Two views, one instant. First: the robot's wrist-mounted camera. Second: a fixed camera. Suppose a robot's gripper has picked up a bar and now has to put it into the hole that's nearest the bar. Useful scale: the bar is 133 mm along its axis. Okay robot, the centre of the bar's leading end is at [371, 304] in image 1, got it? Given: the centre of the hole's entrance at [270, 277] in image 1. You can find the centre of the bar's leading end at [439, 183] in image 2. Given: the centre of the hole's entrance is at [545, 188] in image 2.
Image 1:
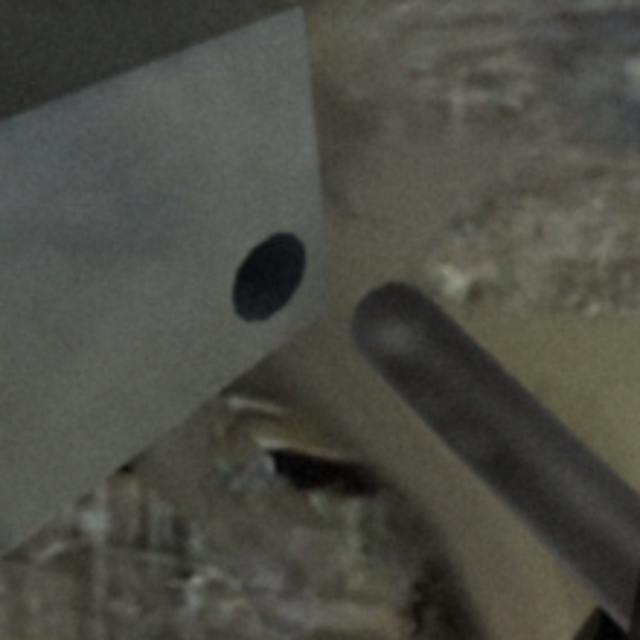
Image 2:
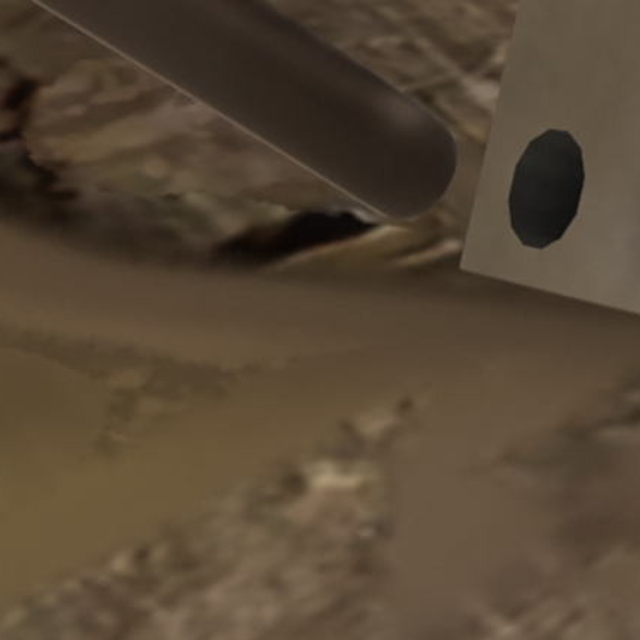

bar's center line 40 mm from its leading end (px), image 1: [579, 502]
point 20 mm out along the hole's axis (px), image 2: [406, 147]
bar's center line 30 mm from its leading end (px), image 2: [208, 41]
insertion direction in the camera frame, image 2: [0.71, 0.07, 0.70]
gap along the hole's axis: 15.7 mm
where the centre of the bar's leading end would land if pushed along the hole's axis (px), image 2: [547, 214]
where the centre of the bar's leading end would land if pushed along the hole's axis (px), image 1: [284, 260]
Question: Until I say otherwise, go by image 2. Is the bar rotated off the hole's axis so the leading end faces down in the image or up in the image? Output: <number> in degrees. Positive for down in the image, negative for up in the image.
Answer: 14
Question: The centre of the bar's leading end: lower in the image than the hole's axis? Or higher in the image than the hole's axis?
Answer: lower
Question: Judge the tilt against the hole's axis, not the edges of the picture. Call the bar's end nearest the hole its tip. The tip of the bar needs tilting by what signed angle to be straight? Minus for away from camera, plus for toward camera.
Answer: -5°
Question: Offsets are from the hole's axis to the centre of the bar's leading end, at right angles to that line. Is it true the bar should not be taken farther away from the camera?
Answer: No
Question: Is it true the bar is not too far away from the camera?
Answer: Yes
